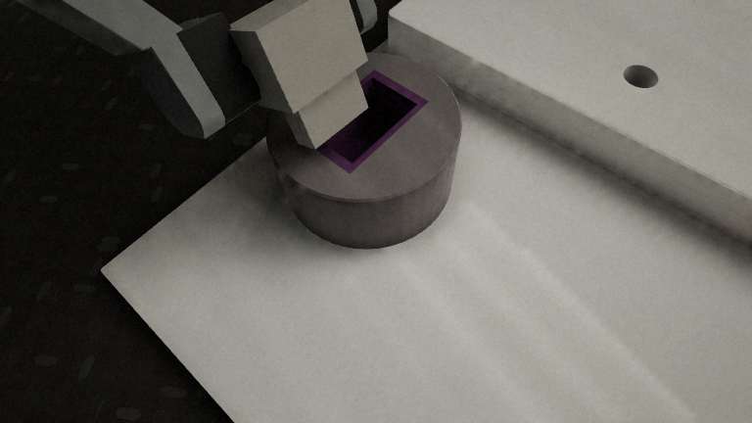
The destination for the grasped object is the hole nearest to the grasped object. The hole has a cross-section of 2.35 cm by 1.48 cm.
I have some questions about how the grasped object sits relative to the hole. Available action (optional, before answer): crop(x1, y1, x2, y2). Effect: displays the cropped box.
crop(140, 0, 540, 400)
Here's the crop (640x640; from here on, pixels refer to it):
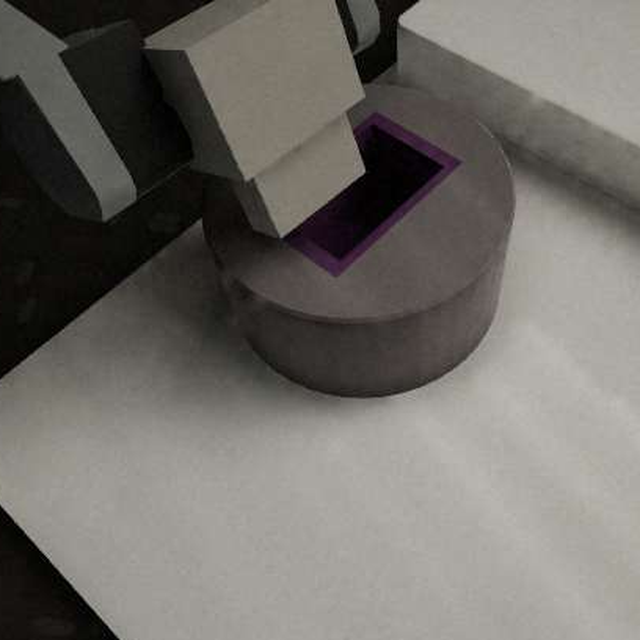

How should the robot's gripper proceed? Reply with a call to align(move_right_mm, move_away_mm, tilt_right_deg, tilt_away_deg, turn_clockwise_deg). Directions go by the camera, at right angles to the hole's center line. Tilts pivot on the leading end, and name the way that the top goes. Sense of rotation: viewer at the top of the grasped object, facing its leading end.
align(7.5, 7.4, 12, -20, 1)
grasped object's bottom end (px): (306, 199)
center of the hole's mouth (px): (357, 188)
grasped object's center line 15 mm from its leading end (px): (263, 96)
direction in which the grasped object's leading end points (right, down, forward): [0.29, 0.73, 0.62]
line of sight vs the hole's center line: 43°
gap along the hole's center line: 7.1 mm
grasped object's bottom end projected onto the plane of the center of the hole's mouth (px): (312, 232)
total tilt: 23°
